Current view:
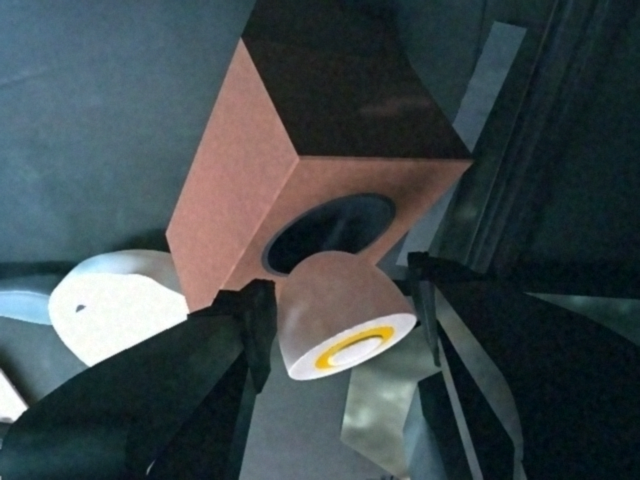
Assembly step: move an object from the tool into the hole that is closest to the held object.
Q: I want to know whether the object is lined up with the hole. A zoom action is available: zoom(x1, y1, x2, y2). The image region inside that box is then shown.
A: zoom(160, 120, 420, 380)
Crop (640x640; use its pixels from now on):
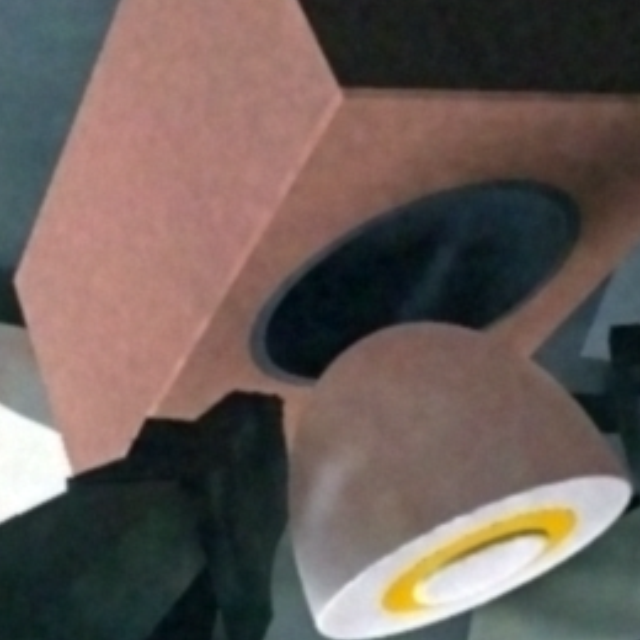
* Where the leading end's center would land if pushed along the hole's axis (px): [366, 319]
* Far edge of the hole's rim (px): [441, 349]
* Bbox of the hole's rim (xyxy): [265, 189, 565, 379]
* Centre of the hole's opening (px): [419, 292]
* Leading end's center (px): [377, 344]
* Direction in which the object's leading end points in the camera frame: [-0.38, -0.81, 0.45]
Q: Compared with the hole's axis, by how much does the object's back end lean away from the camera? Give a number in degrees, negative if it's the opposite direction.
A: -2
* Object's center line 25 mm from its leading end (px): [462, 531]
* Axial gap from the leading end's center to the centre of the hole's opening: 3.6 mm
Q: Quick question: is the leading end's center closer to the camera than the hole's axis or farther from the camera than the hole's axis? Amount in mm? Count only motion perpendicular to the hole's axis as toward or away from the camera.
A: Farther, 0.7 mm
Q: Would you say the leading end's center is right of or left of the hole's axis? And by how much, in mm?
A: Left, 7.1 mm
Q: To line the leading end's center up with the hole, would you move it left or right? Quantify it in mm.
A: Right, 7.1 mm
